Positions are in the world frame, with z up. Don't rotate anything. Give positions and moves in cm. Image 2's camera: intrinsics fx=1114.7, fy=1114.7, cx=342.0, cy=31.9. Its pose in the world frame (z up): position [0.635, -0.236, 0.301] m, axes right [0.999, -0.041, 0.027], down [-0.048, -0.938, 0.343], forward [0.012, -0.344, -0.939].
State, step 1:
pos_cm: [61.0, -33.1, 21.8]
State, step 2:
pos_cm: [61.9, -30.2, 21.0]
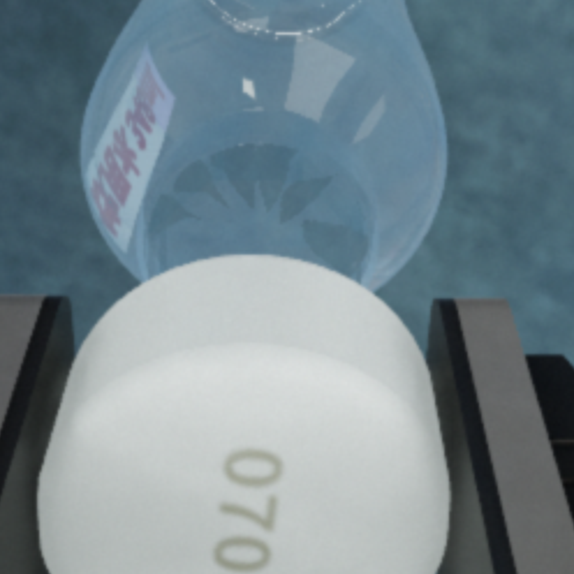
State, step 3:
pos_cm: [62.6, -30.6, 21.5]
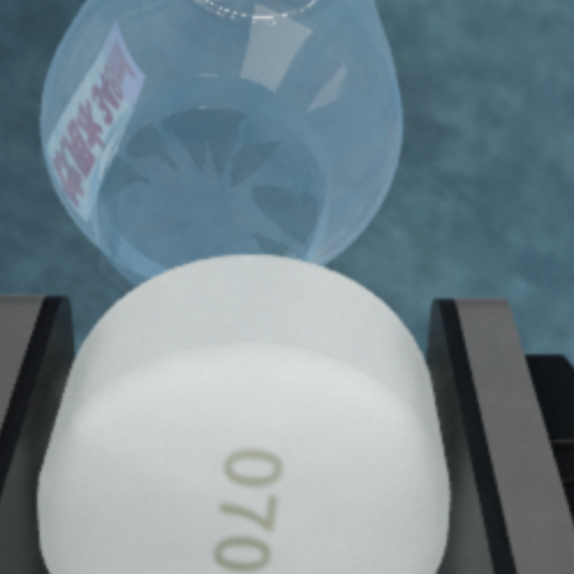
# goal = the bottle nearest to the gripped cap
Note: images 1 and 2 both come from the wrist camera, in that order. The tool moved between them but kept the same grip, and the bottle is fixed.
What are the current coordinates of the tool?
[62.6, -30.6, 21.5]
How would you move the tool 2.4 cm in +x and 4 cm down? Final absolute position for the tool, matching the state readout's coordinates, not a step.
[65.0, -30.6, 17.5]
